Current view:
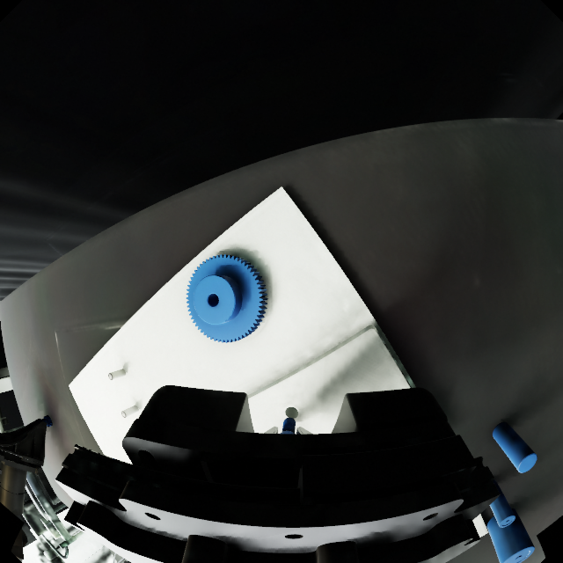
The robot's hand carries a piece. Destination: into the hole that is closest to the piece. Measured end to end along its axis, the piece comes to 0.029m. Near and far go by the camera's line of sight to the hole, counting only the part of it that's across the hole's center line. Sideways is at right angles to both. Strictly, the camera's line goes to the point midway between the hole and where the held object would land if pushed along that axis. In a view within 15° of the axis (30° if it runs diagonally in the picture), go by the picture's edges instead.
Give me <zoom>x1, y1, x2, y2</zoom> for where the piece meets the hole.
<zoom>250, 370, 350, 470</zoom>
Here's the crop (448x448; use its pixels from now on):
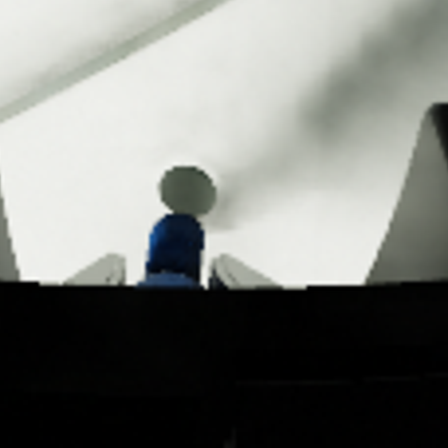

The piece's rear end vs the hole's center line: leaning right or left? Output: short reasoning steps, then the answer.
Leading end at (177, 233)
10 mm back along its center line: (173, 269)
If it were straight, that would be at (158, 266)
The difference has a component of 14.0 px right
At about 7.03 px/mm, that's 14.0 / 7.03 = 2.0 mm
Its rear end leans asin(2.0 / 10) = 12° that way, so its leading end points left
Answer: Right

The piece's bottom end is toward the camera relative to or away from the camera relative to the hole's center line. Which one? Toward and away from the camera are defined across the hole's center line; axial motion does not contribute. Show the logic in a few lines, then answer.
Leading end at (177, 233), hole at (187, 191)
Gap along the axis ≈ 3.5 mm
Pushed straight in, it lands at (183, 223)
Its miss has a component of 29.3 px away from the camera
Scale that way ≈ 5.52 px/mm
Offset = 29.3 / 5.52 = 5.3 mm
Answer: Away

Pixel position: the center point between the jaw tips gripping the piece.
(163, 277)

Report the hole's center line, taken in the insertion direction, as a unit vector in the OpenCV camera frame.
[0.29, 0.01, 0.96]

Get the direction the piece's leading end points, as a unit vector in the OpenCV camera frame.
[0.08, -0.01, 1.00]

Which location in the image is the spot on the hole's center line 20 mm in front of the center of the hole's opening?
(149, 256)
